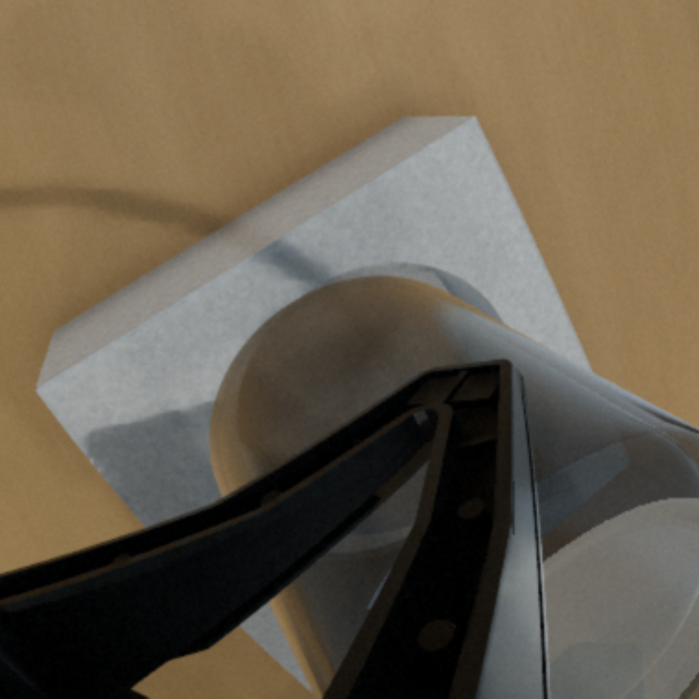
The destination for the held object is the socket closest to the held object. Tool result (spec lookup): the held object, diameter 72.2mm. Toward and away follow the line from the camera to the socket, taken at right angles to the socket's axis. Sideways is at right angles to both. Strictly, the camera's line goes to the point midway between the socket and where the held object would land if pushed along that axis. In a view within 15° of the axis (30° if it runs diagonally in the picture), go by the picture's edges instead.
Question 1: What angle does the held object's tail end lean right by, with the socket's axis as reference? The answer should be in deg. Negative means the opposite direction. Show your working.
Leading end at (368, 429)
50 mm back along its center line: (475, 543)
If it were straight, that would be at (470, 545)
The difference has a component of 5.3 px right
At about 5.98 px/mm, that's 5.3 / 5.98 = 0.9 mm
Its tail end leans asin(0.9 / 50) = 1° that way, so its leading end points left
Final answer: 1
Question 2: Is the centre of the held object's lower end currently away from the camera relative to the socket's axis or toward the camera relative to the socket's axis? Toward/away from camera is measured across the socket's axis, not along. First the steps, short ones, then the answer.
Leading end at (368, 429), socket at (386, 408)
Gap along the axis ≈ 15.9 mm
Pushed straight in, it lands at (347, 403)
Its miss has a component of 29.8 px toward the camera
Scale that way ≈ 3.43 px/mm
Offset = 29.8 / 3.43 = 8.7 mm
Final answer: Toward
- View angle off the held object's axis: 32 degrees
